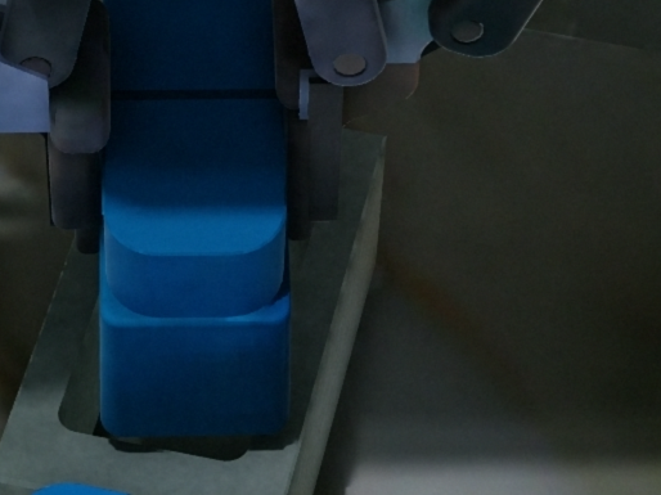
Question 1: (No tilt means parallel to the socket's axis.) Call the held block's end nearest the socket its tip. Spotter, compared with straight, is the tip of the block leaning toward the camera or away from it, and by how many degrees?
Away from the camera, 9.1°

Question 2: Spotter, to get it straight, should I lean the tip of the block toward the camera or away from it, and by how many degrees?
Toward the camera, 9.1°

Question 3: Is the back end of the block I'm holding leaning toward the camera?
Yes.

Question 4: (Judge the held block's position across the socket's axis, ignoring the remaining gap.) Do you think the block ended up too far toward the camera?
Yes

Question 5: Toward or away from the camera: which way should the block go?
Away from the camera

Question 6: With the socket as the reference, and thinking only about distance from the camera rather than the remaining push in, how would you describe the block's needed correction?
Further from the camera

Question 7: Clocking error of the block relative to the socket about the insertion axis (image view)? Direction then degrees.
CCW 14.7 deg

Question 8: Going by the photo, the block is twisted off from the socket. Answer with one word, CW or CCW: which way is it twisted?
CCW
